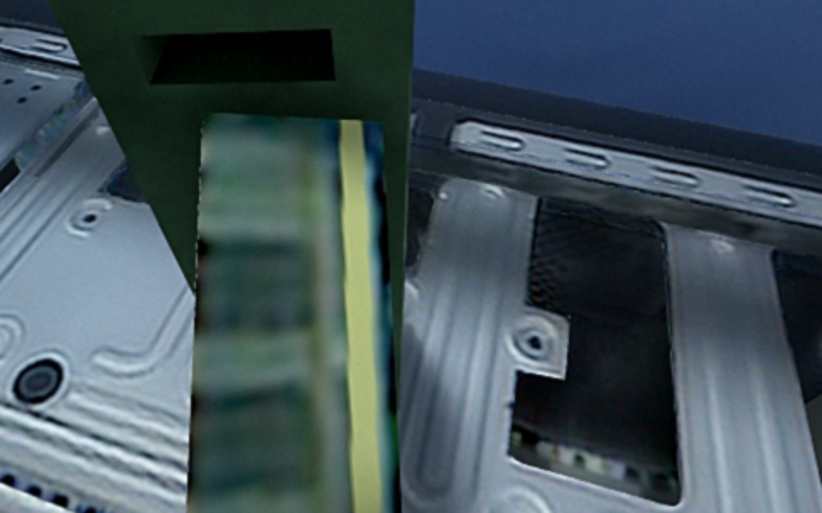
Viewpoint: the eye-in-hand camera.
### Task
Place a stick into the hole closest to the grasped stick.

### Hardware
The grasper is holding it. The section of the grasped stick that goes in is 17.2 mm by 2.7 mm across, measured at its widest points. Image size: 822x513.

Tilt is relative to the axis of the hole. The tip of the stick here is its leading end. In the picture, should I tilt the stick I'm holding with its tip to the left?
No

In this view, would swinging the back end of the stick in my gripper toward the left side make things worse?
No

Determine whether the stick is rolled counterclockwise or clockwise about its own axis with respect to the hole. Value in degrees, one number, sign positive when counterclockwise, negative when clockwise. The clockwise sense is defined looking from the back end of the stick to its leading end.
-18

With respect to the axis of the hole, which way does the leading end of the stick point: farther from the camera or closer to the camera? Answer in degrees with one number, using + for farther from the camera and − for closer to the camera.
-24

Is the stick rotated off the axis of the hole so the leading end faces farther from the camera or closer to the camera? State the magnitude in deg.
24° closer

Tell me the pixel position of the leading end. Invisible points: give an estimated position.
(293, 121)

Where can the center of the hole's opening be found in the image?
(235, 58)

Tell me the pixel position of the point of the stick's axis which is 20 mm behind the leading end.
(295, 336)

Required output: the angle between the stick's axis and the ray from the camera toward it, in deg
68

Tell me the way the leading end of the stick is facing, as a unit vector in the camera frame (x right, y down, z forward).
[-0.03, -0.96, 0.27]

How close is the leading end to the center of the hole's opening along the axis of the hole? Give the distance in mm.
9.0 mm

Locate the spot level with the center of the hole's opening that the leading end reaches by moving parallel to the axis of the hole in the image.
(302, 63)

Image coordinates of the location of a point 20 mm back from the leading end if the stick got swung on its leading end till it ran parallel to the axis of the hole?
(266, 306)

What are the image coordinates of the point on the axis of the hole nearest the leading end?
(219, 115)
